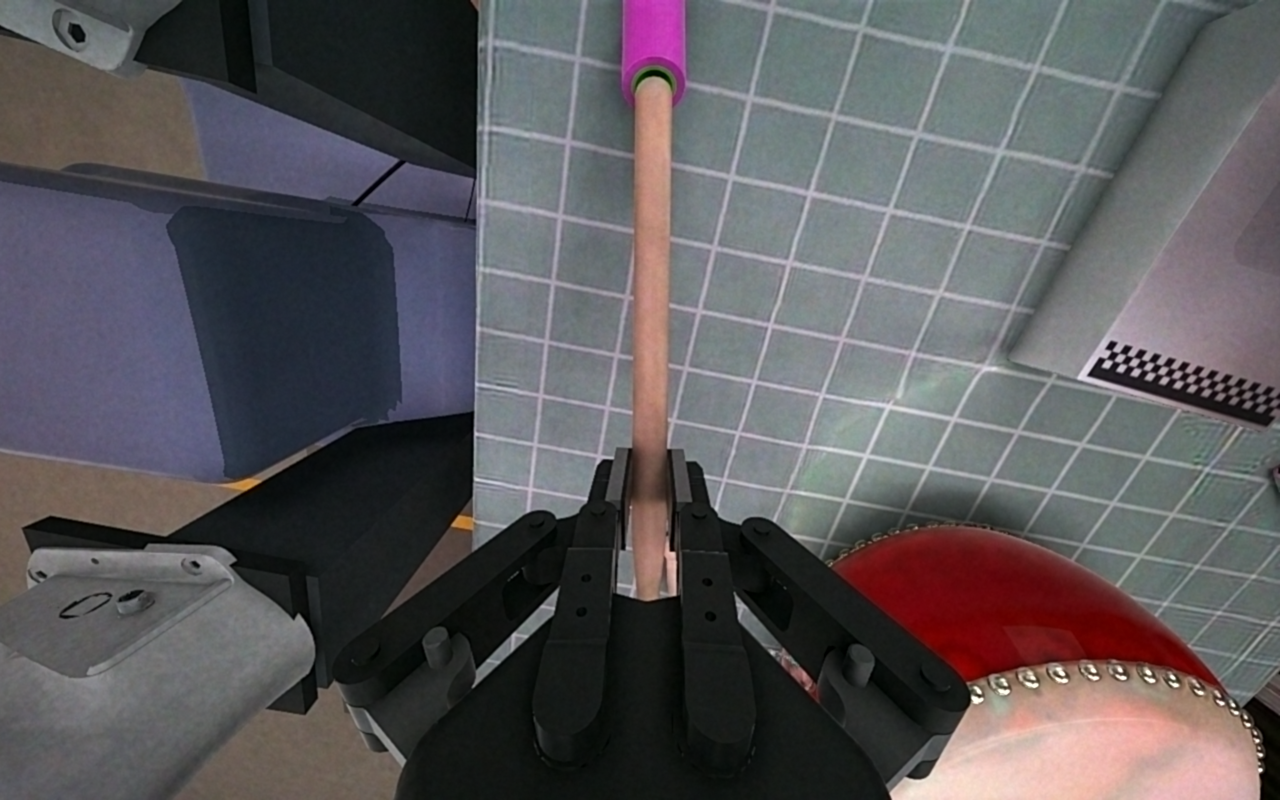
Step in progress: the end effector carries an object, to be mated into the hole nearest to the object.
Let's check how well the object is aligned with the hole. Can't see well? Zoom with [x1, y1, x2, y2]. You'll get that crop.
[540, 0, 760, 220]
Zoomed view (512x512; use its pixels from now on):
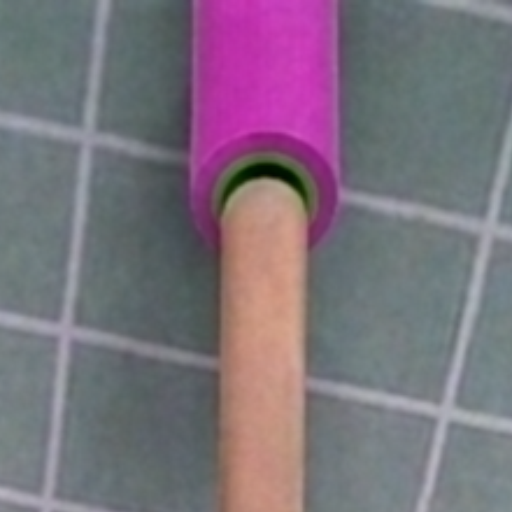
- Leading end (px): x=264, y=200
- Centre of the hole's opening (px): x=264, y=204
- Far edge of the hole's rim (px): x=264, y=242
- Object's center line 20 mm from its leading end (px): x=263, y=313
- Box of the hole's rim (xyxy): [221, 162, 307, 242]
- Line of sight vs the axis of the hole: 43.2 degrees
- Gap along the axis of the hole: 7.1 mm
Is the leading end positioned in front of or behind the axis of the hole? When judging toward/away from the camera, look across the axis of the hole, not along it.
In front
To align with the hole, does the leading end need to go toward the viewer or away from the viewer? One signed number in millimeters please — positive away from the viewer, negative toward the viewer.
7.4
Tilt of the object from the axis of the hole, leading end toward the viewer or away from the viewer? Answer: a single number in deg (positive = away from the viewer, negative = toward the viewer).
-10.0
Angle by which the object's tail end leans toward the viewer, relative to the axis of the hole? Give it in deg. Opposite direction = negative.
-10.0
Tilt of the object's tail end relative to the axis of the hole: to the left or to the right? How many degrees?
0.5 degrees left
